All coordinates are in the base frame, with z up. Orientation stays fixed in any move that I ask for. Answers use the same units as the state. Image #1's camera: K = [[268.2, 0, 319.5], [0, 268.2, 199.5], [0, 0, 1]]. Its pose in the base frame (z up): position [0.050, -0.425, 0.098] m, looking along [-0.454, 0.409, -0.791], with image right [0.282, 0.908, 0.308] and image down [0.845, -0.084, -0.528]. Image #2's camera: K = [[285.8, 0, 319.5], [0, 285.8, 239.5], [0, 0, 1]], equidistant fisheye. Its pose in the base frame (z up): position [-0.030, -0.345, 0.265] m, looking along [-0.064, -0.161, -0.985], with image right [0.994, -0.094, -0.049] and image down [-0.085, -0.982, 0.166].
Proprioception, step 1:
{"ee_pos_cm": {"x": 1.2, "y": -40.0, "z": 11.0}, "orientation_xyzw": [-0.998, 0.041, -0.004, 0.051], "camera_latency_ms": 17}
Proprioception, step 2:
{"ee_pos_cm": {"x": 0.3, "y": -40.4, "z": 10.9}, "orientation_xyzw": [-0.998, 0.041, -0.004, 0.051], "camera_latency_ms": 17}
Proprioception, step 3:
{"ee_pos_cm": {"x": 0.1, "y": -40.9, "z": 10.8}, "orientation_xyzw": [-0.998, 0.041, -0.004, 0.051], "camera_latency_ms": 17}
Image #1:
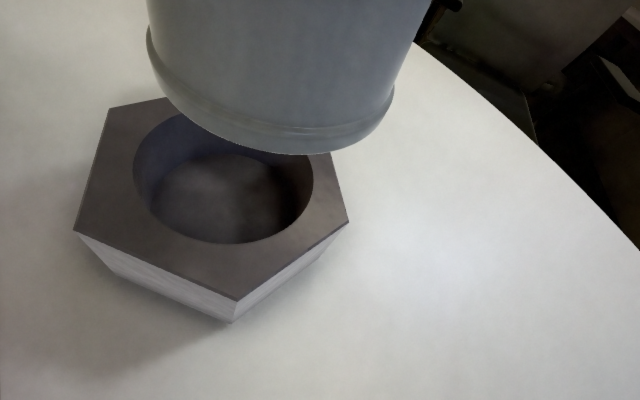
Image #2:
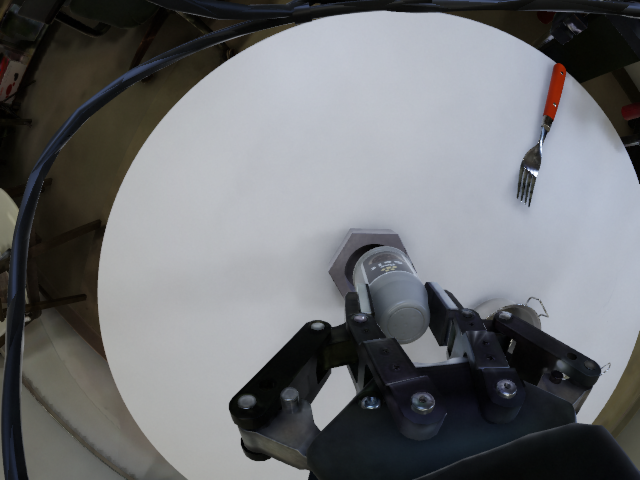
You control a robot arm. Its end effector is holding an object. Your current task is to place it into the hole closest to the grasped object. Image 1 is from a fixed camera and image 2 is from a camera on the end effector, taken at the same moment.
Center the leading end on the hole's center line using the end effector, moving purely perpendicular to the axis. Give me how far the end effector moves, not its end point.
{"x": -0.3, "y": -0.7, "z": 0.0}

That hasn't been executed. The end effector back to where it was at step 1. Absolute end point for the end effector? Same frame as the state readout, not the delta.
{"x": 1.2, "y": -40.0, "z": 11.0}

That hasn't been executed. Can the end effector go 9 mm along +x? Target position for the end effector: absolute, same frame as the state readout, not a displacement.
{"x": 1.0, "y": -40.9, "z": 10.8}
